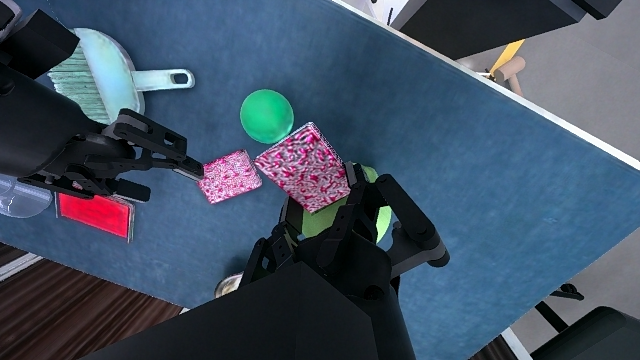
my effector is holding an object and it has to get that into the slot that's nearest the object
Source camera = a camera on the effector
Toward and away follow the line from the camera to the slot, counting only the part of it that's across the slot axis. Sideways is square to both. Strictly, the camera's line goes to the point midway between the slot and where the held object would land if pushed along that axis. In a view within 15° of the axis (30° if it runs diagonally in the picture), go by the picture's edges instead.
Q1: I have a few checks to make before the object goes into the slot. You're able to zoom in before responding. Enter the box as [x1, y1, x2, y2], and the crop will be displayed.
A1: [250, 110, 410, 270]
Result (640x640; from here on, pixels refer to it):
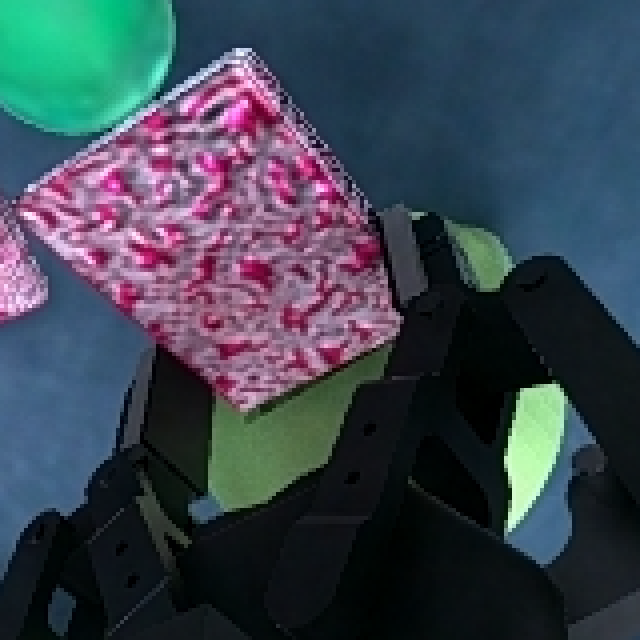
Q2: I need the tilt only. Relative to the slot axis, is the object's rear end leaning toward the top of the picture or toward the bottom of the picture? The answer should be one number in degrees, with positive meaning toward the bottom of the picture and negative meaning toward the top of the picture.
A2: -3
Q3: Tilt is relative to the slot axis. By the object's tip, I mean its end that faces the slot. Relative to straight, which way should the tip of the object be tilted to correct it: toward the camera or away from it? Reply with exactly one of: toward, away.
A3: away
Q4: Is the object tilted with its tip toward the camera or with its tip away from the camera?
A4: It's tilted 4° with its tip toward the camera.
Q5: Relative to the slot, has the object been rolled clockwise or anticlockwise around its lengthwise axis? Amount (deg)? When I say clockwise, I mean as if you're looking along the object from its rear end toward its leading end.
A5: 3° clockwise
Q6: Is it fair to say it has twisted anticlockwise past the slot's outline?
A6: No
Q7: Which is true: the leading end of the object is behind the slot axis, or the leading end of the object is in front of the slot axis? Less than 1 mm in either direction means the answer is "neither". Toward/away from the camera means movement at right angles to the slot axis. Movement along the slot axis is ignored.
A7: in front
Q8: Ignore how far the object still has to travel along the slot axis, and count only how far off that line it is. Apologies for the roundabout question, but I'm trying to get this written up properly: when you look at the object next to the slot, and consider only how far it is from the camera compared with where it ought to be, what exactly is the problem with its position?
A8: It's too close to the camera
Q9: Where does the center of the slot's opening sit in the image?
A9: (338, 361)
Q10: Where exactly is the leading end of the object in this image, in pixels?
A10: (341, 360)
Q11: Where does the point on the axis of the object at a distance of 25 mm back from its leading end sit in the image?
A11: (290, 307)
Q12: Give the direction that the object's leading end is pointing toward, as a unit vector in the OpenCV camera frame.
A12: [0.54, 0.57, 0.61]
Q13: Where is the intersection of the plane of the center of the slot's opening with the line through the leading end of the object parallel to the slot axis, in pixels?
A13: (346, 365)
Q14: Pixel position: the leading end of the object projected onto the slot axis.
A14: (333, 357)
